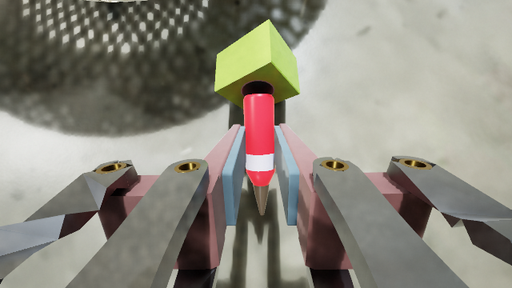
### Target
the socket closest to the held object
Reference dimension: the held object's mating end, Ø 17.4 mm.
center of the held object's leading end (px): (258, 95)
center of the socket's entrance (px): (257, 91)
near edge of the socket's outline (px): (257, 80)
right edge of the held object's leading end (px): (273, 95)
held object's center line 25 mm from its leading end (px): (259, 139)
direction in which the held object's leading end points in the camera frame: [-0.03, -0.99, -0.13]
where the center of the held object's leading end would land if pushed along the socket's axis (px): (258, 90)
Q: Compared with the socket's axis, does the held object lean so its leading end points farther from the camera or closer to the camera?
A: closer
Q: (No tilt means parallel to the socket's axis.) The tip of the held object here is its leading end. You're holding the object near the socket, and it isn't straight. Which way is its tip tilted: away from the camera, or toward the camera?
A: toward
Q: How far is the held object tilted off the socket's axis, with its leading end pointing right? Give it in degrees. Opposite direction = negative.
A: 0
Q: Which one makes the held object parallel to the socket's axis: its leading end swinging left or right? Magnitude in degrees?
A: 0 deg
